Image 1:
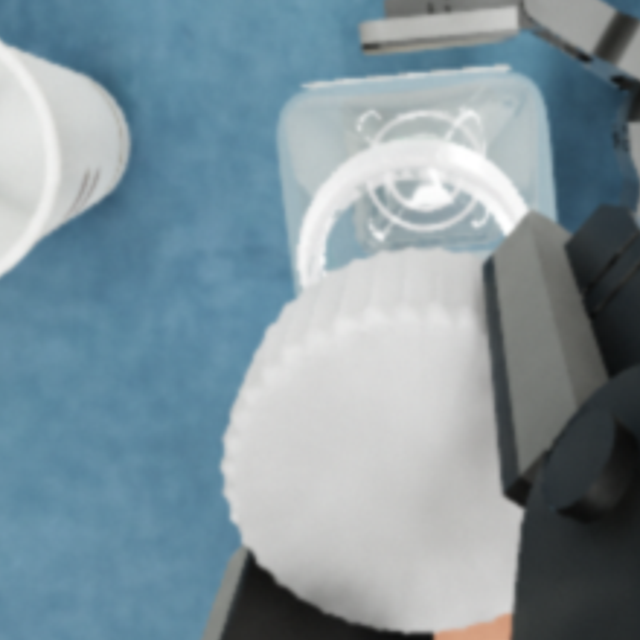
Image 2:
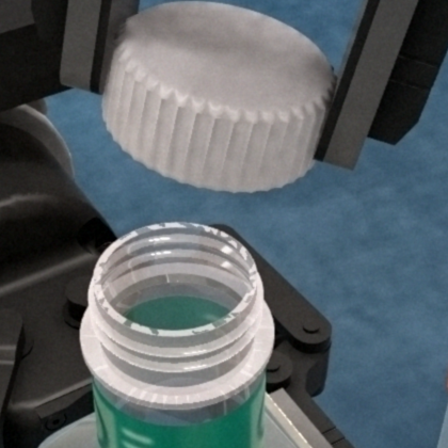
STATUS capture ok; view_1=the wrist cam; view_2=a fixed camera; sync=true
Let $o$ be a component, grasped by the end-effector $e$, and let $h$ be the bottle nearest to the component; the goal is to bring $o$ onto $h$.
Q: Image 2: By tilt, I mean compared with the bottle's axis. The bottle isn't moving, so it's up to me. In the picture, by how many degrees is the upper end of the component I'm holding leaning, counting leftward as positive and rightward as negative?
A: -12°
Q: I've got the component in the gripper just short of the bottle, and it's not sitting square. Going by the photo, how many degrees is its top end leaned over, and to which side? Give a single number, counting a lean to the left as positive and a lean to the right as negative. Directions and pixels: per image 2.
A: -12°
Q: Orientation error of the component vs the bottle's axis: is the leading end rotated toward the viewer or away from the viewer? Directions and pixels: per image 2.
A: Toward
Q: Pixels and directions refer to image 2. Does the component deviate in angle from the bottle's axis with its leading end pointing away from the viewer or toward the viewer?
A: Toward
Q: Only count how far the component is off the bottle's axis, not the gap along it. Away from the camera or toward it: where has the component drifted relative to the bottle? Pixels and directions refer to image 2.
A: Away from it
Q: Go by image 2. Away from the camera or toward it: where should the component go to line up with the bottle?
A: Toward it
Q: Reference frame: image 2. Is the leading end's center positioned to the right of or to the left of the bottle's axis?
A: Right
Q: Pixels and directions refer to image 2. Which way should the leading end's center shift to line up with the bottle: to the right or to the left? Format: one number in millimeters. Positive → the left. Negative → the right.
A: 6.7
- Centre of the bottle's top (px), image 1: [417, 276]
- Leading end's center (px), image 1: [425, 404]
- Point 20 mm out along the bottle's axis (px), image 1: [414, 309]
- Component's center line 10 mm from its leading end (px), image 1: [421, 462]
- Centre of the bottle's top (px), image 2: [175, 276]
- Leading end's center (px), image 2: [210, 126]
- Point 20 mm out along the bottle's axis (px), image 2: [172, 191]
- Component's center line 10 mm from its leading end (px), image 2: [223, 74]
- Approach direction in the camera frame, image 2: [0.02, 0.70, 0.71]
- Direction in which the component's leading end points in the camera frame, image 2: [-0.18, 0.73, 0.65]
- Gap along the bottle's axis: 30.0 mm
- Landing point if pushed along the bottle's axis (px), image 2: [210, 259]
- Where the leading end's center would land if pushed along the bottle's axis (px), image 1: [427, 331]
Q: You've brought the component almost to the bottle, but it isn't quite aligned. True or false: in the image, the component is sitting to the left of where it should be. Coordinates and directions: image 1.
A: False
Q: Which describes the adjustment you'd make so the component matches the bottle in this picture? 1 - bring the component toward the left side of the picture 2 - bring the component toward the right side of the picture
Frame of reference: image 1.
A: 1
